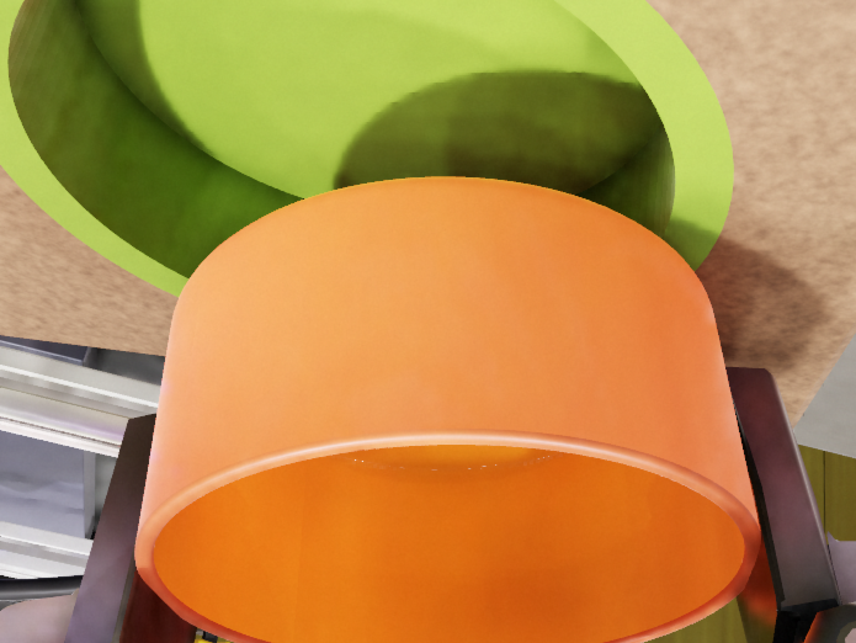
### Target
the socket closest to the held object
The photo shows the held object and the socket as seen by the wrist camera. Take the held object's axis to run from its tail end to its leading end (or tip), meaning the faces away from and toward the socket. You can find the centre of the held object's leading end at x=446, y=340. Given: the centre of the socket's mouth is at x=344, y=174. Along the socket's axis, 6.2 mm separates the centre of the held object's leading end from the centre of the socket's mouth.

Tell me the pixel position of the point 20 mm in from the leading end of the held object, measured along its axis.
x=448, y=476
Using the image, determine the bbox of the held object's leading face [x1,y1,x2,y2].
[181, 167, 707, 457]
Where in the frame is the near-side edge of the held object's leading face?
x=490, y=168
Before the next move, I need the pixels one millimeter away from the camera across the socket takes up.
5.0
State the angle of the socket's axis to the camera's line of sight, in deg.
55 degrees
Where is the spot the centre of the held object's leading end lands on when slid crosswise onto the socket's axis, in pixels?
x=334, y=218
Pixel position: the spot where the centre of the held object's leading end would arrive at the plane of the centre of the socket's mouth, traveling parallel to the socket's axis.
x=453, y=300
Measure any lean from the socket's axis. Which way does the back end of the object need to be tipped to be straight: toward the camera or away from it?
The back end needs to be tipped away from the camera.
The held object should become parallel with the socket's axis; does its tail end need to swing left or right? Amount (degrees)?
Left, 8 degrees
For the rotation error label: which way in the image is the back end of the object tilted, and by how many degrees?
Right, 8°
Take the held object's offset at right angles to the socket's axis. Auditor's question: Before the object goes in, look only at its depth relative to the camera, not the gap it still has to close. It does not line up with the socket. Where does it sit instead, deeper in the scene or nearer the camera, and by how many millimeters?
Deeper in the scene, 24 mm
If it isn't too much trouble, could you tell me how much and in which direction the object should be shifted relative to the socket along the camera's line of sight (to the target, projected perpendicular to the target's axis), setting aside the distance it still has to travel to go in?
24 mm toward the camera
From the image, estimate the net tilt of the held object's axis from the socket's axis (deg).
10 degrees
